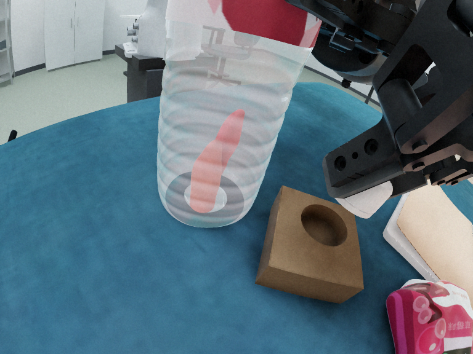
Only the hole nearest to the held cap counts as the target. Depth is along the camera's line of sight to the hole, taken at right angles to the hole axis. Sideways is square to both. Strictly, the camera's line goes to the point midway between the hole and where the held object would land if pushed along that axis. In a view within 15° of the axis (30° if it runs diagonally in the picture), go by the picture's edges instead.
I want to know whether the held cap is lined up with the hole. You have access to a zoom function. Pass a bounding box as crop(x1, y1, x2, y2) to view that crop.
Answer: crop(280, 140, 390, 250)
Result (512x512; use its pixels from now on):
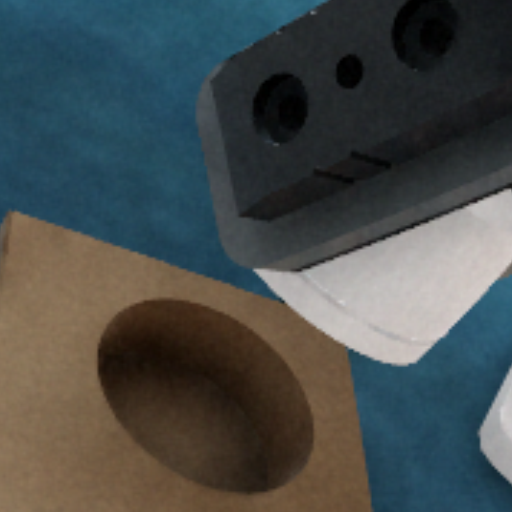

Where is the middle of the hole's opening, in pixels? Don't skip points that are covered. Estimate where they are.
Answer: (209, 391)

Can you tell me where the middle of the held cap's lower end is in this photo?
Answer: (320, 265)

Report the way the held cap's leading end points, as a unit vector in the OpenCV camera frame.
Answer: [-0.39, 0.72, 0.57]

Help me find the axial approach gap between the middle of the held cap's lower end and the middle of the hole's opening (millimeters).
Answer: 26.6 mm

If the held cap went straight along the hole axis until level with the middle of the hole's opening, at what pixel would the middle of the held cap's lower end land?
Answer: (215, 404)

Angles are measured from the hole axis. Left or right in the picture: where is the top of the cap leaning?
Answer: Right

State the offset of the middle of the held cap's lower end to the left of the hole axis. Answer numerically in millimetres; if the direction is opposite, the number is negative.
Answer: -1.7

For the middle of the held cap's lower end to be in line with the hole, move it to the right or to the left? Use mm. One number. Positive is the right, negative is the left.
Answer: -1.7

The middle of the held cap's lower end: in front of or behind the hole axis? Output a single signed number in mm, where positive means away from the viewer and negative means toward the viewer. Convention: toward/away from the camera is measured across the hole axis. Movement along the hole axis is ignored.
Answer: -1.4

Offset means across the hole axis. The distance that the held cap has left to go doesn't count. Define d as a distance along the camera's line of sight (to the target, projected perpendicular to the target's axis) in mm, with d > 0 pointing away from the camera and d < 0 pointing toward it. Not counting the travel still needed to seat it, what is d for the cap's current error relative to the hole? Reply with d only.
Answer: -1.4

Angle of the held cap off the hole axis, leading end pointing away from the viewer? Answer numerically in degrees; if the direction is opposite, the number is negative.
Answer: -9.3
